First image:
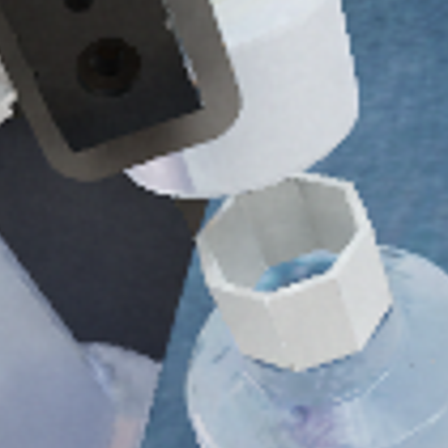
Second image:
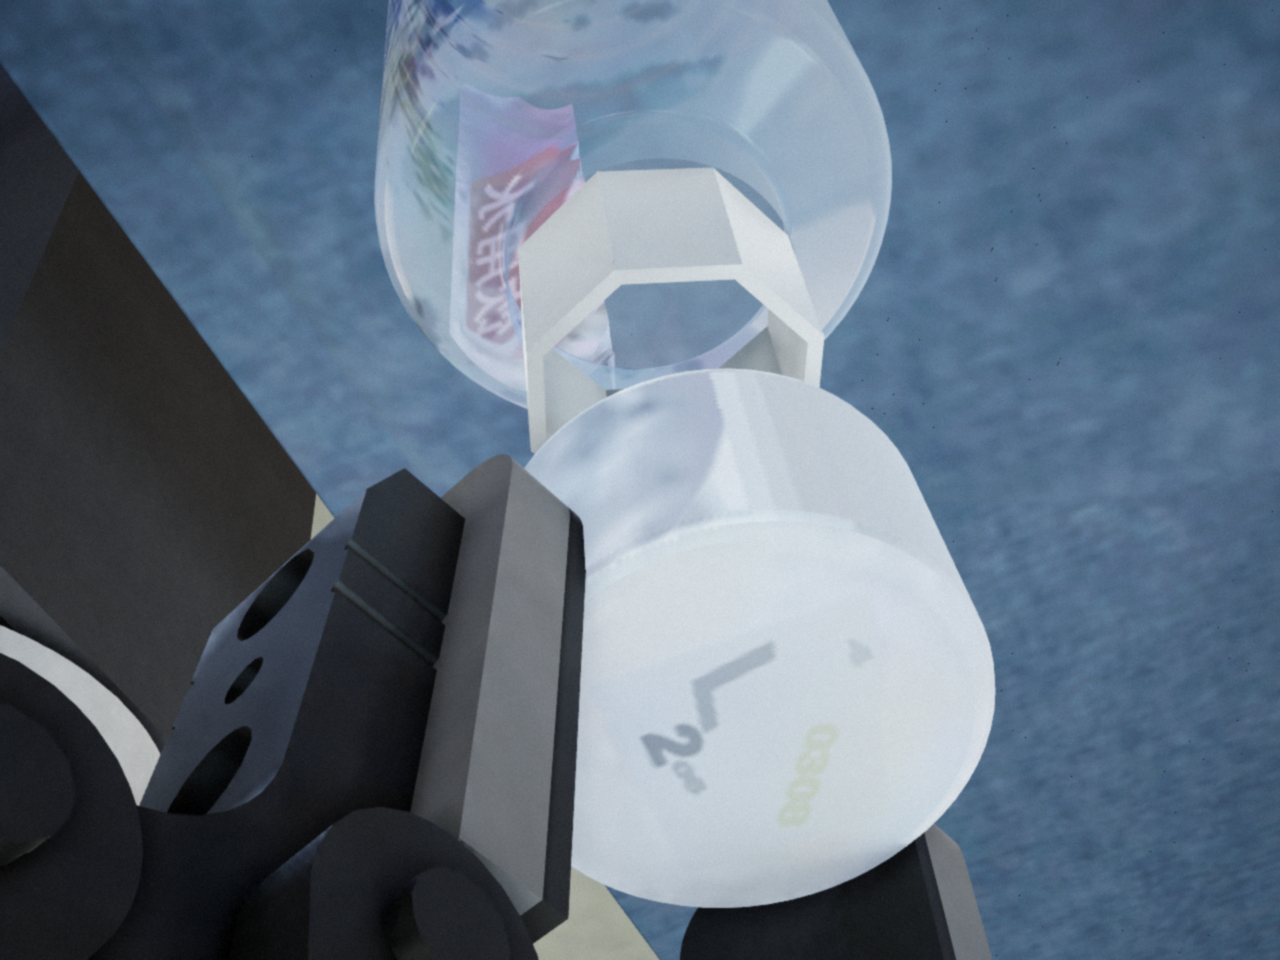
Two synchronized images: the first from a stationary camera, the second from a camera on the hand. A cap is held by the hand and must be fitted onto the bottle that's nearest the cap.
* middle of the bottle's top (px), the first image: (280, 232)
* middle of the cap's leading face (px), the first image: (239, 128)
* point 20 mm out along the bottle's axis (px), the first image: (240, 134)
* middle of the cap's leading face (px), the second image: (707, 552)
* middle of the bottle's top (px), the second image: (676, 397)
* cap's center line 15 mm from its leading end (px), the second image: (736, 676)
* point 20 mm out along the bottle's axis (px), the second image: (704, 546)
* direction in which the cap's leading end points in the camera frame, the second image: [-0.09, -0.52, 0.85]
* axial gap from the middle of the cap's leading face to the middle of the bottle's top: 21.0 mm
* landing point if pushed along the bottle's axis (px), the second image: (677, 394)
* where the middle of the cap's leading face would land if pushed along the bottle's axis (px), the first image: (281, 231)
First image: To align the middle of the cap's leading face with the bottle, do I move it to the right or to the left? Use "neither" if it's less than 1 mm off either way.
neither
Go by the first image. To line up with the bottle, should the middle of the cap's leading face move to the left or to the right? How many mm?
0.2 mm left
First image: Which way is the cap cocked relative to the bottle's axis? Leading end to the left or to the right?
left
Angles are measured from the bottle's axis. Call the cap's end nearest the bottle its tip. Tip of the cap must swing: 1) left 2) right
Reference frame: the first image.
2
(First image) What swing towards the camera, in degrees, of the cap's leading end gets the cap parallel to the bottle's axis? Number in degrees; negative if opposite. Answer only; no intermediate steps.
-4
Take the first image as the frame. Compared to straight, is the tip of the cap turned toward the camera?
Yes
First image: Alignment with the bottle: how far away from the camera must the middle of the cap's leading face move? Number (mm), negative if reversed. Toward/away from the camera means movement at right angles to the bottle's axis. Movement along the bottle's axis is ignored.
-0.1
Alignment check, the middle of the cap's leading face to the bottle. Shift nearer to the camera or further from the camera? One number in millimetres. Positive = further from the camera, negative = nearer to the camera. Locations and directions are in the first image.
-0.1
